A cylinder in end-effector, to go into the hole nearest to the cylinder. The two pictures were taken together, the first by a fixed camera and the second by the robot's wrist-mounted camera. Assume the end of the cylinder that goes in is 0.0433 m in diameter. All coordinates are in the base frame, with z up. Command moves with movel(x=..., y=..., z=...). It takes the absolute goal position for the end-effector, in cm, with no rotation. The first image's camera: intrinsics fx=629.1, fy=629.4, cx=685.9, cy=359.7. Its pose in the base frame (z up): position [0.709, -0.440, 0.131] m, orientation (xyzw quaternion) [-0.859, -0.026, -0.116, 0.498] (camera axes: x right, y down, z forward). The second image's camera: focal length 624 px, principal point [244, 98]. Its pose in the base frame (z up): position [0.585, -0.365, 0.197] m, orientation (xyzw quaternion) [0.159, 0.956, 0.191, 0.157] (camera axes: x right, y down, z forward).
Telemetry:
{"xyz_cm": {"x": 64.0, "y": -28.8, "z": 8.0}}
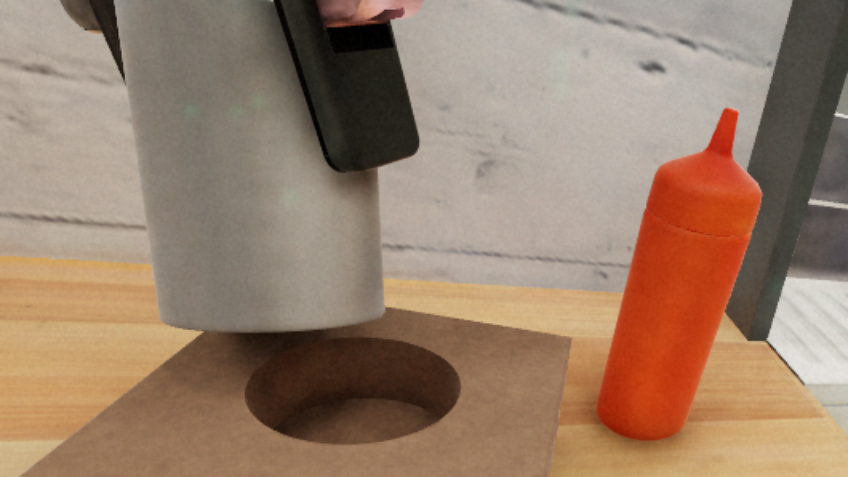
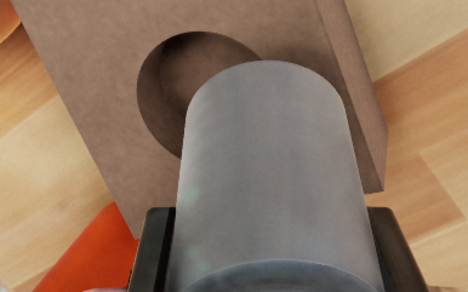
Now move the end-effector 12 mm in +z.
movel(x=64.0, y=-28.8, z=9.2)
